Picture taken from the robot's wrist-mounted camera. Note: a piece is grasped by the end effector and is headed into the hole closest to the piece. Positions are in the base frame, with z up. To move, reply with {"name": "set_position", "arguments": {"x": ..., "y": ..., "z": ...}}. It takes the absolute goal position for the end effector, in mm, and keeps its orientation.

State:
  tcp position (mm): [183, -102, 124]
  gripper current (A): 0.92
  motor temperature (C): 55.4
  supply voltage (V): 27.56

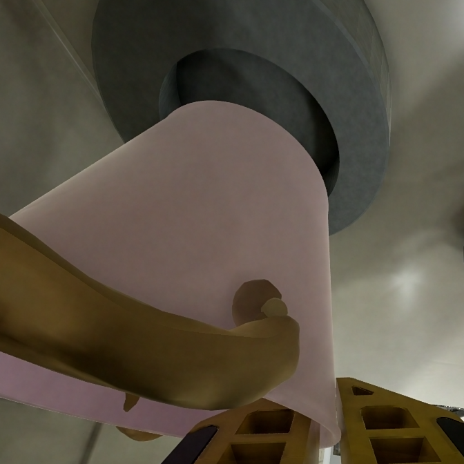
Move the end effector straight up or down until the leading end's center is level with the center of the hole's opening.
{"name": "set_position", "arguments": {"x": 183, "y": -102, "z": 99}}
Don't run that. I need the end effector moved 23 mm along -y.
{"name": "set_position", "arguments": {"x": 183, "y": -125, "z": 124}}
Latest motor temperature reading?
55.4 C
